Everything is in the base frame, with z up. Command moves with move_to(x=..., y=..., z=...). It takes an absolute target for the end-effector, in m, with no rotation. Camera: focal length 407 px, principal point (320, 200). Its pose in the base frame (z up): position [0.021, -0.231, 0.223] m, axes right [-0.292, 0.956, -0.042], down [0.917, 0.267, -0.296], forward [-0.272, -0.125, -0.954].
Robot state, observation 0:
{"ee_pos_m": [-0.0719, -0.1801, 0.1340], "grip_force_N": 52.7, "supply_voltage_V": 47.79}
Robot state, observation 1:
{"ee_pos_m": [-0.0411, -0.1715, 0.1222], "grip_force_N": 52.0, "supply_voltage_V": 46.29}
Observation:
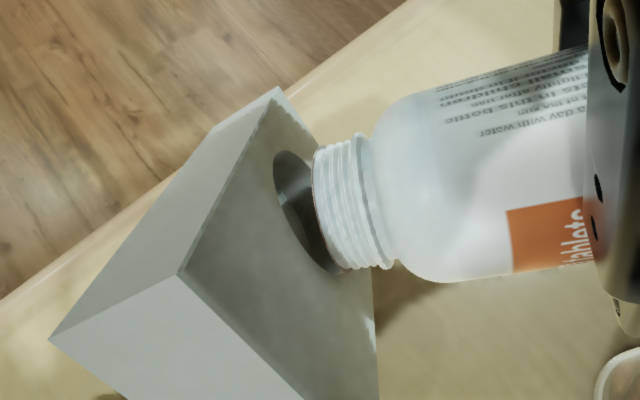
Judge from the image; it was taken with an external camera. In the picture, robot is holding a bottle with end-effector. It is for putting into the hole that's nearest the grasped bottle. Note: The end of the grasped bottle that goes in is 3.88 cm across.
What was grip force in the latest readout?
52.0 N

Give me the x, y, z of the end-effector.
[-0.0411, -0.1715, 0.1222]

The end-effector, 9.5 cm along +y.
move_to(x=-0.0411, y=-0.0765, z=0.1222)

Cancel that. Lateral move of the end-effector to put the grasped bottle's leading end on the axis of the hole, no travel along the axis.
move_to(x=-0.0438, y=-0.1727, z=0.1206)

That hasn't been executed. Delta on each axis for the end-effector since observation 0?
[0.0308, 0.0086, -0.0118]
